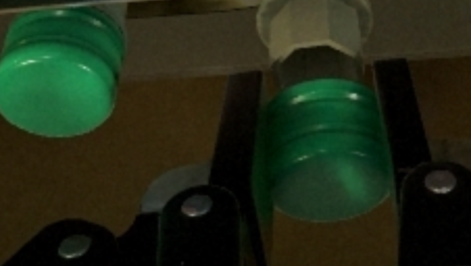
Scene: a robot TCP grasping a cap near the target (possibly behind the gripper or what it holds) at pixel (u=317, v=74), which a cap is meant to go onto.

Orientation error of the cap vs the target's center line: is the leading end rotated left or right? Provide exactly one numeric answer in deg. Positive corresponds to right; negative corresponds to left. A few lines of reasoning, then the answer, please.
Leading end at (323, 115)
10 mm back along its center line: (326, 158)
If it were straight, that would be at (325, 155)
The difference has a component of 0.9 px right
At about 5.13 px/mm, that's 0.9 / 5.13 = 0.2 mm
Its rear end leans asin(0.2 / 10) = 1° that way, so its leading end points left
=> -1

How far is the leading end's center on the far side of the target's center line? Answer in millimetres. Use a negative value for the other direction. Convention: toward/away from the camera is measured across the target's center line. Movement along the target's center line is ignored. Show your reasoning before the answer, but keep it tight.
Leading end at (323, 115), target at (317, 74)
Gap along the axis ≈ 8.2 mm
Pushed straight on, it lands at (322, 85)
Its miss has a component of 11.3 px farther from the camera
Scale that way ≈ 3.29 px/mm
Offset = 11.3 / 3.29 = 3.4 mm
=> 3.4

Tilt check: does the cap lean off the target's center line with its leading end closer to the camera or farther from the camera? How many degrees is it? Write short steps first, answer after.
Leading end at (323, 115)
10 mm back along its center line: (326, 158)
If it were straight, that would be at (325, 155)
The difference has a component of 3.2 px farther from the camera
At about 3.29 px/mm, that's 3.2 / 3.29 = 1.0 mm
Its rear end leans asin(1.0 / 10) = 6° that way, so its leading end points closer to the camera
=> Closer, 6 degrees

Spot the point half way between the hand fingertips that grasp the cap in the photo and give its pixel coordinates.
(323, 104)

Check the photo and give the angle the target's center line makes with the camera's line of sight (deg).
47 degrees
